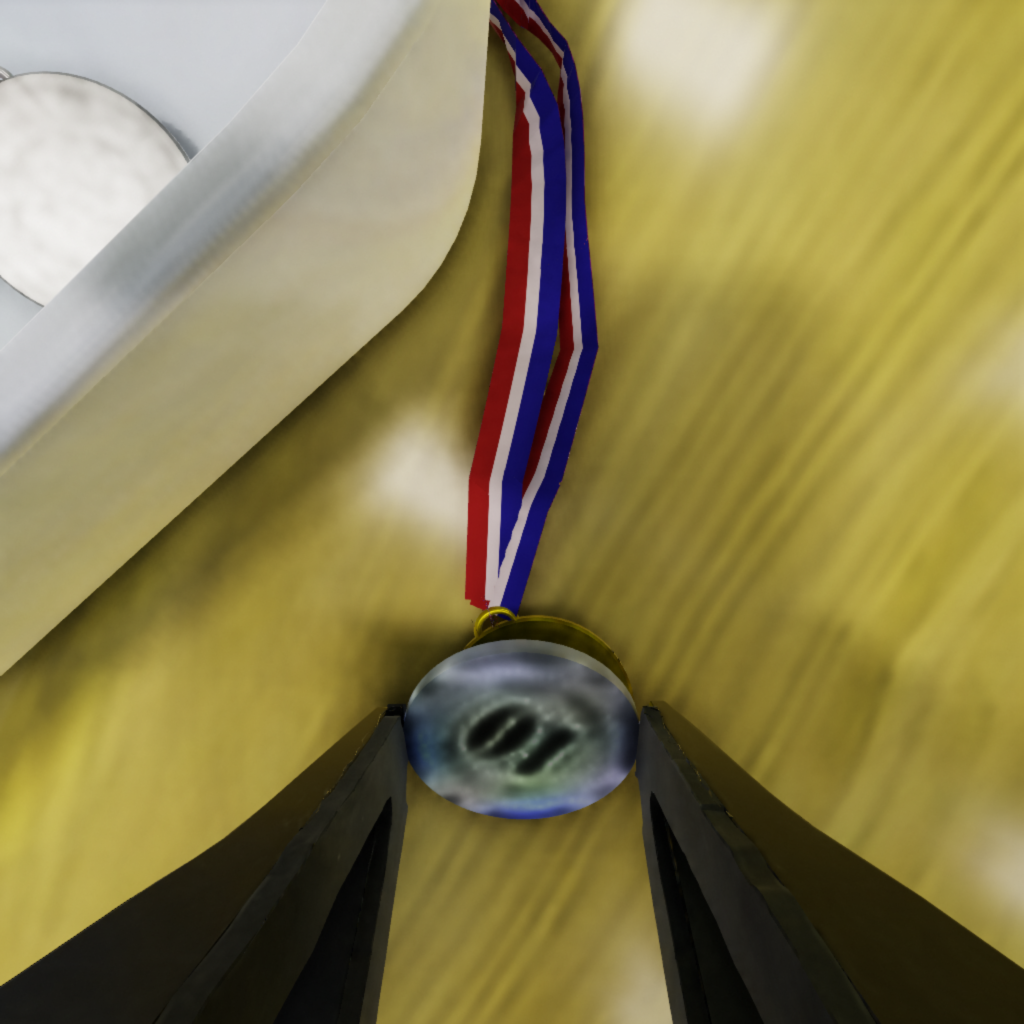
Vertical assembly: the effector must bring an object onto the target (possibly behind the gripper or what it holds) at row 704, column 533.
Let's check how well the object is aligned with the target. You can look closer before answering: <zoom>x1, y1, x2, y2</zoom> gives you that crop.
<zoom>230, 440, 630, 840</zoom>
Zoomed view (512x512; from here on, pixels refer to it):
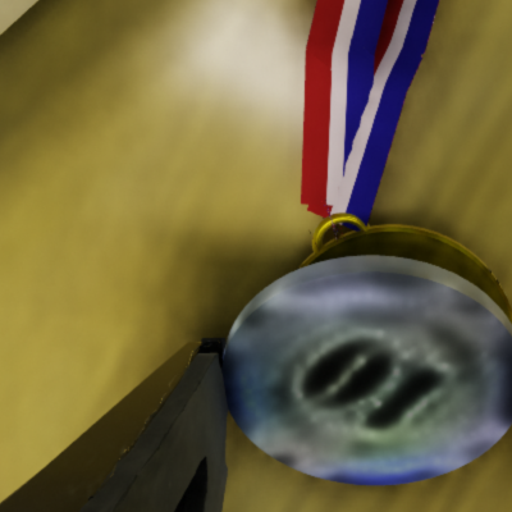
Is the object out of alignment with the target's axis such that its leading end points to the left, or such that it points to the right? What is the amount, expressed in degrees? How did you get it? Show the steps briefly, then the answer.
Leading end at [372, 369]
10 mm back along its center line: [372, 436]
If it were straight, that would be at [370, 411]
The difference has a component of 1.9 px to the right
At about 8.22 px/mm, that's 1.9 / 8.22 = 0.2 mm
Its tail end leans asin(0.2 / 10) = 1° that way, so its leading end points to the left
Answer: left, 1°
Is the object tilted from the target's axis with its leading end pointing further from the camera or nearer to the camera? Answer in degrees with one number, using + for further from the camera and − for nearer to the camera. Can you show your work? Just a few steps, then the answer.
If it were straight, the object would be seen about 28° from end-on
It's seen about 49° from end-on
Its tail end leans 49 - 28 = 21° further from the camera, so its leading end points nearer to the camera
Answer: -21
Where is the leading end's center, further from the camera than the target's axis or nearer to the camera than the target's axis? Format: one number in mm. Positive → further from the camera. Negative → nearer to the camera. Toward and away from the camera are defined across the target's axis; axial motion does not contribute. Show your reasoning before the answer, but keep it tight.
Leading end at [372, 369], target at [388, 339]
Gap along the axis ≈ 8.7 mm
Pushed straight on, it lands at [374, 340]
Its miss has a component of 1.5 px further from the camera
Scale that way ≈ 6.47 px/mm
Offset = 1.5 / 6.47 = 0.2 mm
Answer: 0.2
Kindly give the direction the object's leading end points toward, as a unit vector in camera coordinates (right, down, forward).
[0.02, -0.45, 0.89]
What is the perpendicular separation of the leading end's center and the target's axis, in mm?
2.1 mm
